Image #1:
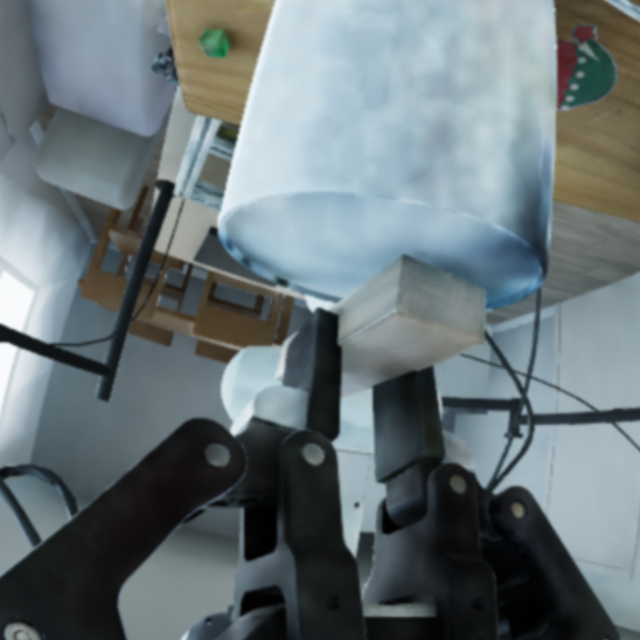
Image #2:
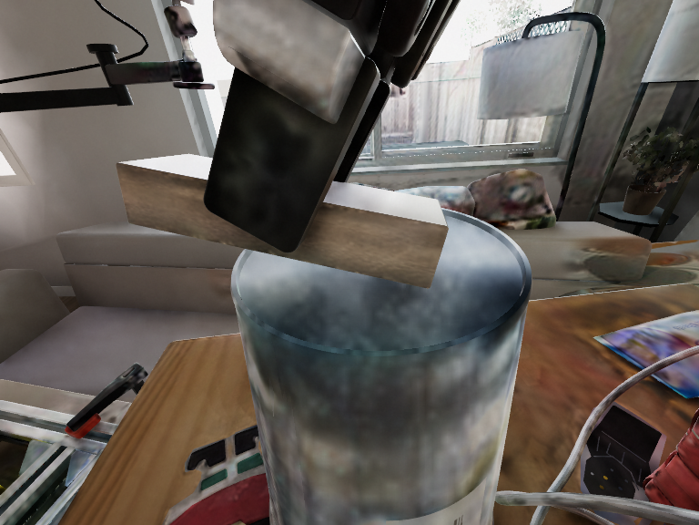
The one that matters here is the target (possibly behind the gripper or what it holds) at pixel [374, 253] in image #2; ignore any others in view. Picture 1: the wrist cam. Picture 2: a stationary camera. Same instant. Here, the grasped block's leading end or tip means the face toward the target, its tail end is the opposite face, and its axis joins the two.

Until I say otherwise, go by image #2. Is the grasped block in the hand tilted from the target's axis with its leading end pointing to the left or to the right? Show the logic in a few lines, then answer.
Leading end at (289, 237)
10 mm back along its center line: (290, 201)
If it were straight, that would be at (282, 201)
The difference has a component of 8.3 px to the right
At about 3.94 px/mm, that's 8.3 / 3.94 = 2.1 mm
Its tail end leans asin(2.1 / 10) = 12° that way, so its leading end points to the left
=> Left
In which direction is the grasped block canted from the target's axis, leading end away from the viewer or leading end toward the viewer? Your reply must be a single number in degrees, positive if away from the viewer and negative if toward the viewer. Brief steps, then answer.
Leading end at (289, 237)
10 mm back along its center line: (290, 201)
If it were straight, that would be at (282, 201)
The difference has a component of 0.6 px away from the viewer
At about 1.3 px/mm, that's 0.6 / 1.3 = 0.5 mm
Its tail end leans asin(0.5 / 10) = 3° that way, so its leading end points toward the viewer
=> -3
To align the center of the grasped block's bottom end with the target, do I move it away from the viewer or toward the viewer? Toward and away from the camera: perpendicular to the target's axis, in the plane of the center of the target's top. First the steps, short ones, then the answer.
Image #2: leading end at (289, 237), target at (374, 253)
Image #1: leading end at (367, 321), target at (380, 265)
Let g be the gap along the axis, d the offset away from image #2's camera, and s the offset to the right in image #2
s ≈ -23.7 mm
In image #2 it looks 5.2 mm out along the axis: 0.87 g + 0.48 d + 0.08 s = 5.2
In image #1 it looks -1.2 mm across the axis (right is positive): -0.99 d + 0.17 s = -1.2
Solving: g = 9.7 mm, d = -2.9 mm
=> Away
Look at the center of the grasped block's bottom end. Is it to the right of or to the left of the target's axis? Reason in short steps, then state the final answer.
Leading end at (289, 237), target at (374, 253)
Gap along the axis ≈ 9.5 mm
Pushed straight on, it lands at (294, 267)
Its miss has a component of 80.2 px to the left
Scale that way ≈ 3.39 px/mm
Offset = 80.2 / 3.39 = 23.7 mm
=> Left
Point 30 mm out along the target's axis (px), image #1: (361, 384)
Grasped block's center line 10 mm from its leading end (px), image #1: (361, 352)
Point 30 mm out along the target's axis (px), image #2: (371, 148)
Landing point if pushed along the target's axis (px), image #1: (372, 290)
